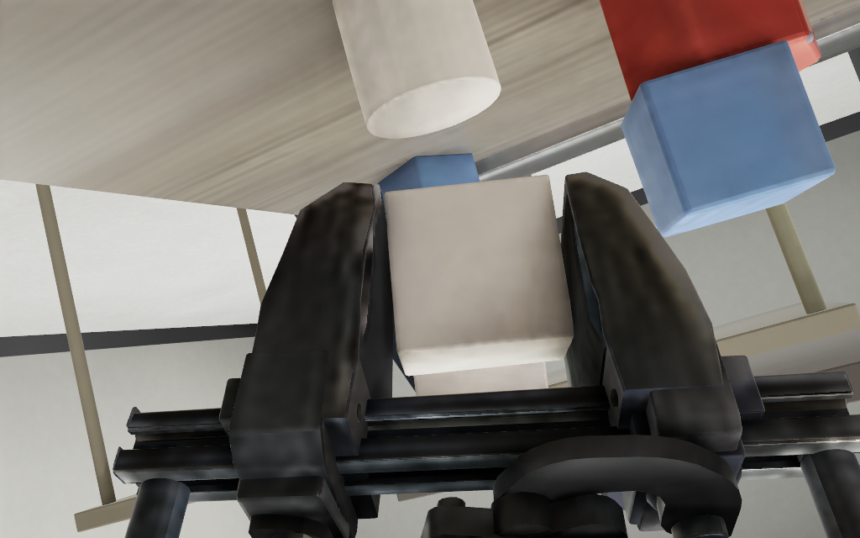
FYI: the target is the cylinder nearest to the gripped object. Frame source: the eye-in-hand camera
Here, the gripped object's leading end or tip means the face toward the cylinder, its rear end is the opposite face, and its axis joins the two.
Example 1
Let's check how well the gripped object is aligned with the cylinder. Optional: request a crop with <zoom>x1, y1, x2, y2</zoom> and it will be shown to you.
<zoom>120, 0, 630, 510</zoom>
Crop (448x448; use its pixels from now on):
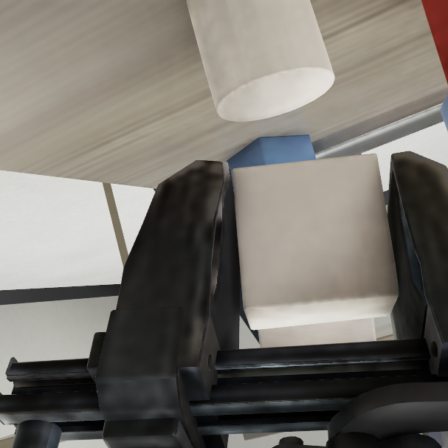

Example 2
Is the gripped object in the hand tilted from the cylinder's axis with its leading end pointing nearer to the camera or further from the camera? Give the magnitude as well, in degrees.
14.0 degrees further

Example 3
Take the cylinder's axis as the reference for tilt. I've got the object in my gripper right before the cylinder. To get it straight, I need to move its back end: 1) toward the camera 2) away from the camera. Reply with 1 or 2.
2

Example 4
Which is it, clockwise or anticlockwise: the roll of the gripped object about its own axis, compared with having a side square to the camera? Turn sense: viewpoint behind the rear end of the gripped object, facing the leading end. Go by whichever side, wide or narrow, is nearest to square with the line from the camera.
clockwise

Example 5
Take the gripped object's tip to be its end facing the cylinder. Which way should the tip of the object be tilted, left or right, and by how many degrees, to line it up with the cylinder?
Left, 8.7 degrees
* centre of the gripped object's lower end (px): (305, 221)
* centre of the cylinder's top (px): (276, 97)
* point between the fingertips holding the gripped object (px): (311, 201)
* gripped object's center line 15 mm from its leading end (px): (312, 280)
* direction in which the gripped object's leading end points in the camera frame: [-0.09, -0.92, 0.37]
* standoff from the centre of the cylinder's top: 31.4 mm
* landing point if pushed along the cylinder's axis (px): (269, 100)
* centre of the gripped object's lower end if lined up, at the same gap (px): (312, 218)
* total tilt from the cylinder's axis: 16.4 degrees
